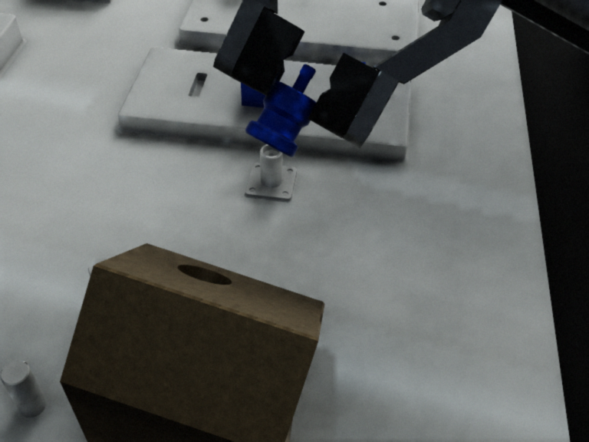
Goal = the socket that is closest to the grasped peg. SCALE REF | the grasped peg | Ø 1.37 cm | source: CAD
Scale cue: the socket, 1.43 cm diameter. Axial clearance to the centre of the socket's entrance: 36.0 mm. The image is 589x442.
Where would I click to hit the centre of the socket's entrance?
(204, 274)
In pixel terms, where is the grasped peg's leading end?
(268, 144)
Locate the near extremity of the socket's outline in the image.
(202, 280)
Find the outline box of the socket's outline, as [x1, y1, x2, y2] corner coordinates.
[177, 264, 231, 284]
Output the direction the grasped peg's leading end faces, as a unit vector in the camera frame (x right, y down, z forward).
[-0.48, 0.87, 0.08]
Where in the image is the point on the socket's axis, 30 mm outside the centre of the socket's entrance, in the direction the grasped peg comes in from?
(239, 161)
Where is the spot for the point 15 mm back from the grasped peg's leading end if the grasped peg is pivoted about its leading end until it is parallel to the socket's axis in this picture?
(286, 86)
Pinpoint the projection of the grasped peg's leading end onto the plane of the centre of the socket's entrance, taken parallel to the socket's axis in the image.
(225, 281)
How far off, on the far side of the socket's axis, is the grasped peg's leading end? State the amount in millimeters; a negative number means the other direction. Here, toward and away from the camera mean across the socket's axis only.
-0.5
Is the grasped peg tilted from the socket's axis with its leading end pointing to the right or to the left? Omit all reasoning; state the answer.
left
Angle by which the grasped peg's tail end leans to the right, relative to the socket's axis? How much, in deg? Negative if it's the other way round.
11
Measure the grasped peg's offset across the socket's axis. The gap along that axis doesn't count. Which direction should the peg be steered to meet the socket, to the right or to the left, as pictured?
It should be steered to the left.
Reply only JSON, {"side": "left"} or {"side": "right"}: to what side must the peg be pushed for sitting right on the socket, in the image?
{"side": "left"}
